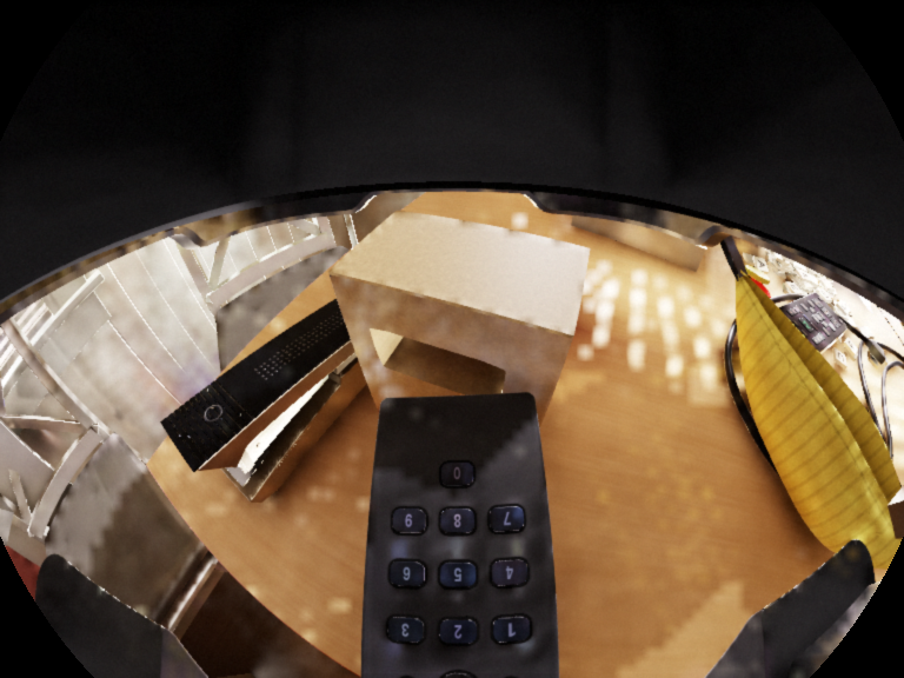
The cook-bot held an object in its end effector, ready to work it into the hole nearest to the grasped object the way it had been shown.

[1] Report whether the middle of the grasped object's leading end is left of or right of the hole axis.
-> right
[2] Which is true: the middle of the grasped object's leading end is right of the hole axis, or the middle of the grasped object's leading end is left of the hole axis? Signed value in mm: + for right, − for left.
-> 12.6
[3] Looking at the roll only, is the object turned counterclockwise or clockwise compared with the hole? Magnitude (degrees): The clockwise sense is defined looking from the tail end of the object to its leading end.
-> 2.0° counterclockwise
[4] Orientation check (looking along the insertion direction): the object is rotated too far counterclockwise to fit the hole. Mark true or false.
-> True
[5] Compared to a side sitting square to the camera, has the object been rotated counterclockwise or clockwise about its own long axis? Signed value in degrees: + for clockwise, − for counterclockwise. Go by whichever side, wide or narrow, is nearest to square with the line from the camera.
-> -2.9
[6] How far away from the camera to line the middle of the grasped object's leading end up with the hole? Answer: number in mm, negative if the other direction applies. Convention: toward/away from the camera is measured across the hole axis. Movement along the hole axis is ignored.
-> 5.6
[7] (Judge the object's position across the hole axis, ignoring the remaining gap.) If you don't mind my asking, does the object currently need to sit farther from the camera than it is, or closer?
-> farther
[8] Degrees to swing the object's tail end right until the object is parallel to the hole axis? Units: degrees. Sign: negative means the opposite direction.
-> -22.8
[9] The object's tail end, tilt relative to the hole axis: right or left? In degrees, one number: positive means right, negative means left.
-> 22.8
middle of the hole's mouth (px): (434, 367)
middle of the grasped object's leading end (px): (458, 407)
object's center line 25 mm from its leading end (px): (459, 488)
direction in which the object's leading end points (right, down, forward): [0.00, -0.77, 0.64]
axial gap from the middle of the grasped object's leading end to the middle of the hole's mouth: 12.6 mm
